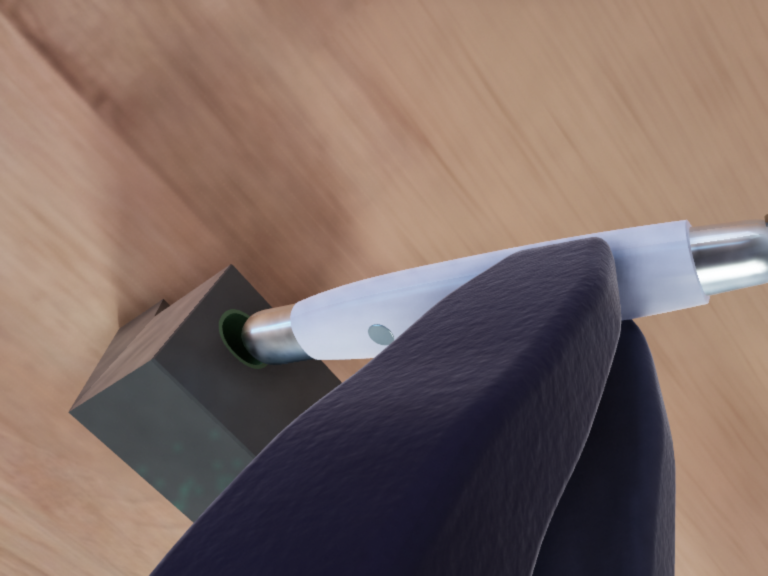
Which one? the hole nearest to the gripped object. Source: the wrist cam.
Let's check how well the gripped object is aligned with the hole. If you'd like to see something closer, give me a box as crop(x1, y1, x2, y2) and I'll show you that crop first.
crop(120, 160, 430, 470)
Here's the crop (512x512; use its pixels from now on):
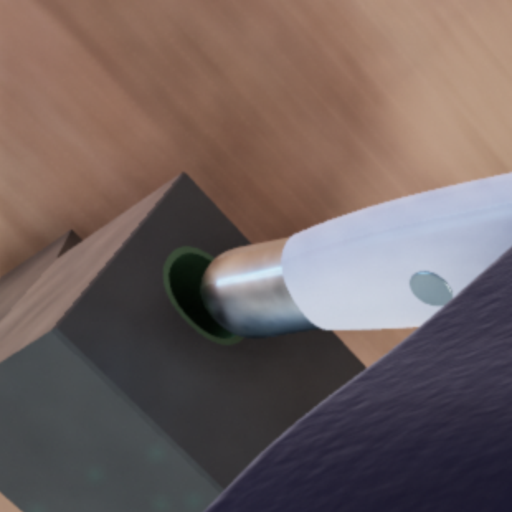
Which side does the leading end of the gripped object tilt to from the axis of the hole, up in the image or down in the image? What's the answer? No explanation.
up
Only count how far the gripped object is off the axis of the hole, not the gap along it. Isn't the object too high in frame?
No
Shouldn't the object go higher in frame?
Yes
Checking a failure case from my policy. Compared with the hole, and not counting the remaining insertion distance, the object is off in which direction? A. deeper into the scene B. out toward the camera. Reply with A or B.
B
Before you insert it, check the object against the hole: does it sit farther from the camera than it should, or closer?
Closer
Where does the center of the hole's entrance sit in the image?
(207, 296)
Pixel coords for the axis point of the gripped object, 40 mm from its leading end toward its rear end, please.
(464, 250)
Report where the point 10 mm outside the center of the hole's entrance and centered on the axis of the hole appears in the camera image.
(255, 268)
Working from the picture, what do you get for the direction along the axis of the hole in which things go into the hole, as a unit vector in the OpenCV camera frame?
[-0.75, 0.42, 0.52]
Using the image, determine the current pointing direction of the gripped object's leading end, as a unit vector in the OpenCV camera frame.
[-0.82, 0.18, 0.54]
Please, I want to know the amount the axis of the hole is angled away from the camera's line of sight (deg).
47 degrees
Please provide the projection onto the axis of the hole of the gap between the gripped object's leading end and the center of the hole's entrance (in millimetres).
6 mm
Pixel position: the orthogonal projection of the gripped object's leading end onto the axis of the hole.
(235, 279)
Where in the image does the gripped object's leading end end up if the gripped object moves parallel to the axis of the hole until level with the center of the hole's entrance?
(184, 316)
